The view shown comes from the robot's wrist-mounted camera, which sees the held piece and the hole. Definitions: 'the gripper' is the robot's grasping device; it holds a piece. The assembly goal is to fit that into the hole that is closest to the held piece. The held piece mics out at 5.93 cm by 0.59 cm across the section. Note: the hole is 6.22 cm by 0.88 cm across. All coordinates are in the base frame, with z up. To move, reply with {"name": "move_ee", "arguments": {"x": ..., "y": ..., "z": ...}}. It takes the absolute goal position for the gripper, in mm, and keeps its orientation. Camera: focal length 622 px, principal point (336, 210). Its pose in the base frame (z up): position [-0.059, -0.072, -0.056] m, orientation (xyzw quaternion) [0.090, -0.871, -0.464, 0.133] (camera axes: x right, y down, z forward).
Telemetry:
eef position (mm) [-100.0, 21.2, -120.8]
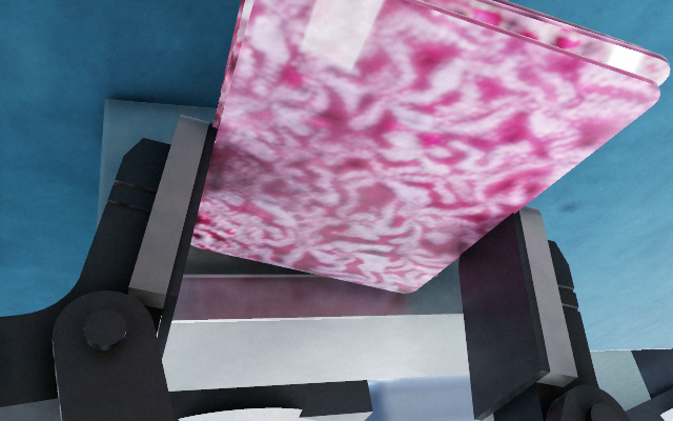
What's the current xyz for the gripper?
[-100.0, 21.2, -120.8]

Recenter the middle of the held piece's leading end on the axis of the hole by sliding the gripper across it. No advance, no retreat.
{"name": "move_ee", "arguments": {"x": -100.6, "y": 21.2, "z": -122.4}}
